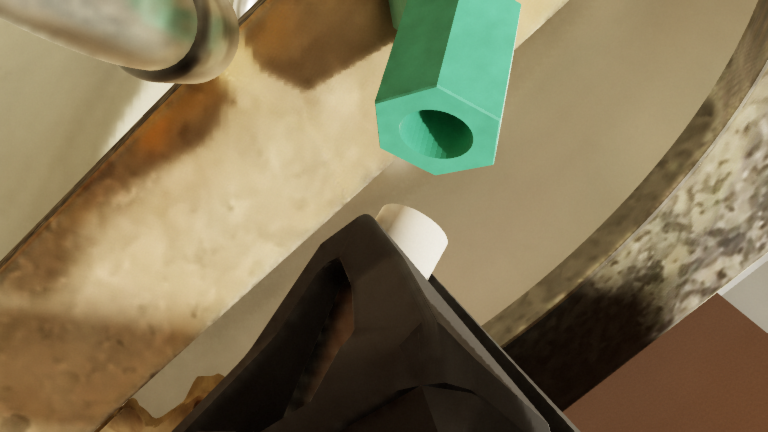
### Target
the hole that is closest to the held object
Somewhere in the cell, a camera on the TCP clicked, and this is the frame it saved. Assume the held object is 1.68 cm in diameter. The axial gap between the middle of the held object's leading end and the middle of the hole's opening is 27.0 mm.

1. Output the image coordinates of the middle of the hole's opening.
[435, 135]
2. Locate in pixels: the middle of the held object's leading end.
[414, 227]
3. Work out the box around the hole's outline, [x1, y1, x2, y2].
[399, 109, 473, 158]
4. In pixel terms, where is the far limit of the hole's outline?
[430, 157]
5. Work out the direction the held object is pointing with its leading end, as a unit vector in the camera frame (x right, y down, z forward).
[0.48, -0.78, 0.40]
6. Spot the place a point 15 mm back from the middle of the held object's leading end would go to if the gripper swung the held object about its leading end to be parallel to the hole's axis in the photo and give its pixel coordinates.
[399, 286]
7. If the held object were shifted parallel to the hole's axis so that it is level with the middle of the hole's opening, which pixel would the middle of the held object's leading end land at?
[436, 135]
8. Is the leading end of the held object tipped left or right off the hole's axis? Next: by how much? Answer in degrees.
15 deg right
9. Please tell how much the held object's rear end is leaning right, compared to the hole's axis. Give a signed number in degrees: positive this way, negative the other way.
-15
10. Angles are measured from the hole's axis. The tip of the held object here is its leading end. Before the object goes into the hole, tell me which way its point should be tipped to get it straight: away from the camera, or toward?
Away
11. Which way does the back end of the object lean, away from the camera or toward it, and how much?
Away from the camera, 5 degrees.
